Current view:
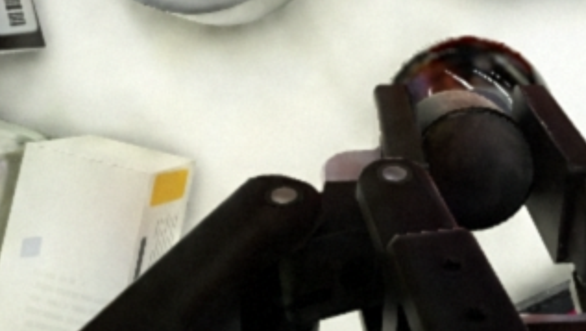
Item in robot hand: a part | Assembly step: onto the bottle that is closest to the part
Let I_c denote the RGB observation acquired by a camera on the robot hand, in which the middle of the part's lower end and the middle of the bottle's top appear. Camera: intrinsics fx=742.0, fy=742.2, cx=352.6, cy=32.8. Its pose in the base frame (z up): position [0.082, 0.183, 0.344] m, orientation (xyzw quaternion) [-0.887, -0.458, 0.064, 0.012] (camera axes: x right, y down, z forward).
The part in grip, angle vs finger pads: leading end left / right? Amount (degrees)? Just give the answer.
0°
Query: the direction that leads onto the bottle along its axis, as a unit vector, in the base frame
[0.00, 0.00, -1.00]
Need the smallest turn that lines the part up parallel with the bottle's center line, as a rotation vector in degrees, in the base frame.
[2, -14, 0]
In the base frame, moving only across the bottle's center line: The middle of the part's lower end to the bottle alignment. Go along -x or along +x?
+x
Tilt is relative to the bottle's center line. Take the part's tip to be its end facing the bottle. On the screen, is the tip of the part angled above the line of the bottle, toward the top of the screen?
Yes
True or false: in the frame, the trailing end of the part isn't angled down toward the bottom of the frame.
False
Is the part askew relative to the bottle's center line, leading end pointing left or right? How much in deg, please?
9° left
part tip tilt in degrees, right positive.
-9
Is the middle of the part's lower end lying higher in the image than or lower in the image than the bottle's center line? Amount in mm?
2.3 mm lower
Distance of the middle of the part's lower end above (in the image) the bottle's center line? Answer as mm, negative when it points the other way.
-2.3
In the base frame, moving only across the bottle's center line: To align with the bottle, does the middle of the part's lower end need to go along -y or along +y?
+y
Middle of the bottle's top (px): (475, 128)
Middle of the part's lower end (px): (454, 146)
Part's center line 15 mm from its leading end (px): (468, 164)
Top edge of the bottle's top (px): (474, 88)
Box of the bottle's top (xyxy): [435, 89, 515, 168]
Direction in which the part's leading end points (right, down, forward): [-0.06, -0.09, 0.99]
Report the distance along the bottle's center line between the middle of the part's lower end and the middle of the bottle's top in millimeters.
Can't tell exactly from nearly end-on: roughly 25 to 47 mm. A side view would settle it.
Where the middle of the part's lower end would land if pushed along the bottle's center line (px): (449, 137)
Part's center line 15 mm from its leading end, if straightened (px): (456, 152)
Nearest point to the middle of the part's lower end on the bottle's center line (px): (485, 136)
